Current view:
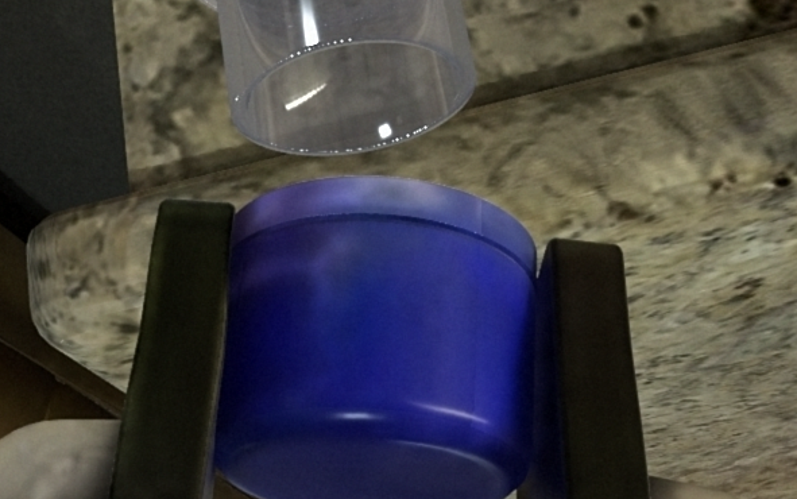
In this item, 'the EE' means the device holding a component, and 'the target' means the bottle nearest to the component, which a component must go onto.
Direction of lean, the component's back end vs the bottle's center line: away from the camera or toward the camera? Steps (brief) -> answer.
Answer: If it were straight, the component would be seen about 68° from end-on
It's seen about 63° from end-on
Its back end leans 68 - 63 = 5° toward the camera, so its leading end points away from the camera
Answer: Toward

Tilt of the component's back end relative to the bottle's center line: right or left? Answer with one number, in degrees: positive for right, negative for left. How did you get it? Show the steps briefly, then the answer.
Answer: Leading end at [379, 251]
20 mm back along its center line: [367, 445]
If it were straight, that would be at [411, 448]
The difference has a component of 43.0 px left
At about 10.85 px/mm, that's 43.0 / 10.85 = 4.0 mm
Its back end leans asin(4.0 / 20) = 12° that way, so its leading end points right
Answer: -12

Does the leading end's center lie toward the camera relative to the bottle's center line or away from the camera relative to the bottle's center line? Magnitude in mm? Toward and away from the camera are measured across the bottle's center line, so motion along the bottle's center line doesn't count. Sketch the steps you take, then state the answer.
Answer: Leading end at [379, 251], bottle at [353, 98]
Gap along the axis ≈ 16.2 mm
Pushed straight on, it lands at [355, 106]
Its miss has a component of 8.4 px away from the camera
Scale that way ≈ 4.59 px/mm
Offset = 8.4 / 4.59 = 1.8 mm
Answer: 1.8 mm away
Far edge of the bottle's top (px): [362, 152]
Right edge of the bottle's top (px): [477, 77]
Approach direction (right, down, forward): [-0.13, -0.90, 0.41]
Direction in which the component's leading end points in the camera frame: [0.08, -0.88, 0.47]
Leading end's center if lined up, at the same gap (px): [377, 244]
